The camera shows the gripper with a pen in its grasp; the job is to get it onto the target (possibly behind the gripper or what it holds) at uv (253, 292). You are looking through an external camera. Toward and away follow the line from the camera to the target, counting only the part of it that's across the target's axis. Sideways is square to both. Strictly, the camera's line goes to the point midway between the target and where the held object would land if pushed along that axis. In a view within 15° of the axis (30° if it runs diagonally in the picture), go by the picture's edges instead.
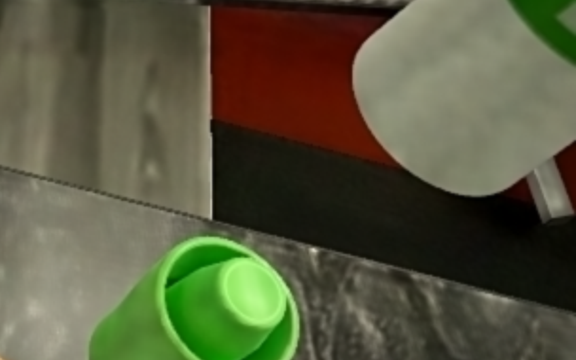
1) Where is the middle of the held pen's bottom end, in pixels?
[434, 113]
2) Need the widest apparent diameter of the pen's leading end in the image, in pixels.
204 px
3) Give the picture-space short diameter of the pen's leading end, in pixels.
125 px
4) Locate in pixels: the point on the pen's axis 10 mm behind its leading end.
[512, 53]
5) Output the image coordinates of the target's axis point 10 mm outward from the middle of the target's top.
[303, 260]
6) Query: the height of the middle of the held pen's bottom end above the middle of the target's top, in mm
32.6 mm
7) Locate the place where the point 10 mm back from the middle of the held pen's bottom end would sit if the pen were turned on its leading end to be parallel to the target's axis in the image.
[511, 59]
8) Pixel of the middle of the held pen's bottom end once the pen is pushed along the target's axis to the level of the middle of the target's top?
[249, 243]
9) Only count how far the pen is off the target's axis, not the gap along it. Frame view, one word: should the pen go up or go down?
down
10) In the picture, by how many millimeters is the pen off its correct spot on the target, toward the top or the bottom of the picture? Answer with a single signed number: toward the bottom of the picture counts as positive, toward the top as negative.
-4.7 mm
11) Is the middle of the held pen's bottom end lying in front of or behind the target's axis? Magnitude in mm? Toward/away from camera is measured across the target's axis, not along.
behind, 3.8 mm
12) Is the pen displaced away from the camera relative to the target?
Yes
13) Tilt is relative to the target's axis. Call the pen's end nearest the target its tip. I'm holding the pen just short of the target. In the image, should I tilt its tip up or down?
Up
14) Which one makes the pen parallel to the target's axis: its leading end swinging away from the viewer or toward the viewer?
away
